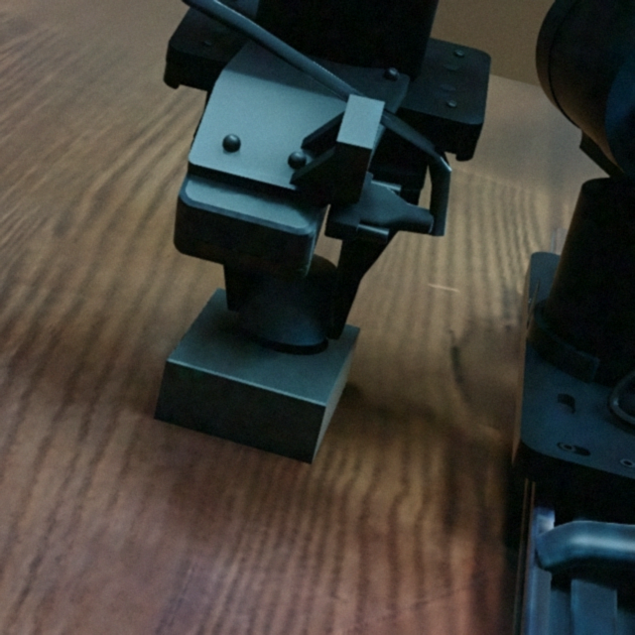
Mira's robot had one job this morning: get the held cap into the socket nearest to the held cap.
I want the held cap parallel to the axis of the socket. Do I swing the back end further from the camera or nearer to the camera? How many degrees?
Nearer, 5°
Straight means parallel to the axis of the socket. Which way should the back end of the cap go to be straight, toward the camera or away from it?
Toward the camera, by 5°.
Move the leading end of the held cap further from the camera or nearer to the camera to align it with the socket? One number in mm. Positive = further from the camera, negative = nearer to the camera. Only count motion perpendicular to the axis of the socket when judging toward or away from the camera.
+1
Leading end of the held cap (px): [280, 328]
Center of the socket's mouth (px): [283, 334]
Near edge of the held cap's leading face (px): [276, 341]
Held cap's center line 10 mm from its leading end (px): [286, 302]
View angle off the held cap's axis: 73°
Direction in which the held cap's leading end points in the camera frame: [-0.22, 0.93, 0.29]
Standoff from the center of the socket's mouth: 2 mm
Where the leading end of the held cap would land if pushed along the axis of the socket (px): [278, 334]
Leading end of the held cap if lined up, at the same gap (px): [285, 328]
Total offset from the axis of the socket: 2 mm
